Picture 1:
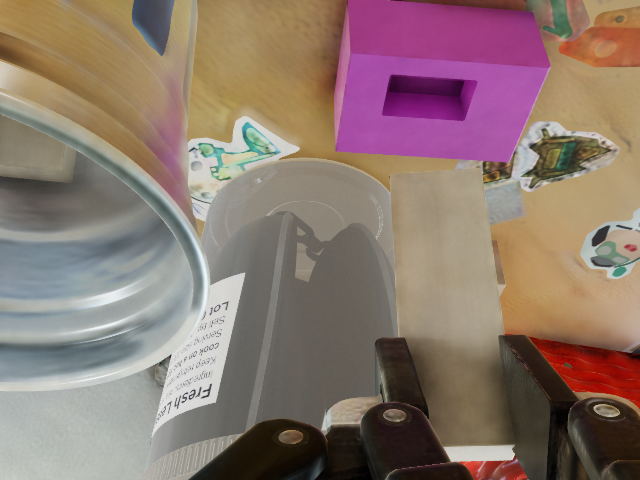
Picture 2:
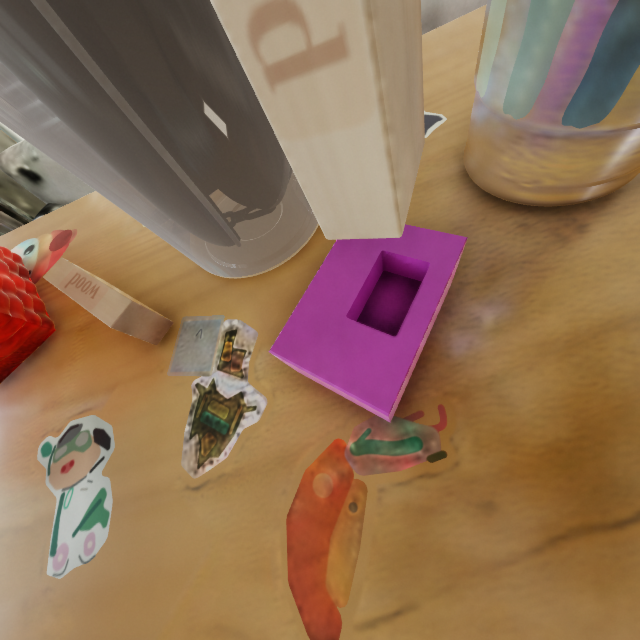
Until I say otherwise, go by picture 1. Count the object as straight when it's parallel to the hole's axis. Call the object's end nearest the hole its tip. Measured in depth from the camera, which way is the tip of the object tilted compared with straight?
Toward the camera
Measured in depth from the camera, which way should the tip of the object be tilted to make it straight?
Away from the camera
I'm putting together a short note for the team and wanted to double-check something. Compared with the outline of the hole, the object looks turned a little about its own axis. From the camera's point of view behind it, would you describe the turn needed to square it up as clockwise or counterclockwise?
Clockwise
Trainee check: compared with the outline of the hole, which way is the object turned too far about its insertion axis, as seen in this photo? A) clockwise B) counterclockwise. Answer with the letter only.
B
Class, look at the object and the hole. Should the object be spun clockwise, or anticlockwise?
clockwise
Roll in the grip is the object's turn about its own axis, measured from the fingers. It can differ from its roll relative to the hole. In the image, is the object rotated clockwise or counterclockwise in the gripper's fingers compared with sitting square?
counterclockwise
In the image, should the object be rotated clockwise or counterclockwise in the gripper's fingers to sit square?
clockwise
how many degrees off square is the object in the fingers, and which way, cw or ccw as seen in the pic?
7° ccw
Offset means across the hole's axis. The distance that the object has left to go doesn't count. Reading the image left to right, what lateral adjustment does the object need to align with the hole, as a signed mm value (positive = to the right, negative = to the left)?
+2.0 mm
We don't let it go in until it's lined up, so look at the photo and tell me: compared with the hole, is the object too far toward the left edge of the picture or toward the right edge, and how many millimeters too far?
Toward the left edge, 2.0 mm
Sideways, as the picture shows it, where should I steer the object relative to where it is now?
Further right
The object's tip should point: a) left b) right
a
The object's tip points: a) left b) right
b
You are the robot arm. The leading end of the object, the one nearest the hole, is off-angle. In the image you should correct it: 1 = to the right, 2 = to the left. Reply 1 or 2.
2
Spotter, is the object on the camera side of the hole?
No
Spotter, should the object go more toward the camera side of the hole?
Yes
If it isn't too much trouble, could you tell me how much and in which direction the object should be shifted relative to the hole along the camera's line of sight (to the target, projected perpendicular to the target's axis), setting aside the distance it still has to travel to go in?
1.5 mm toward the camera
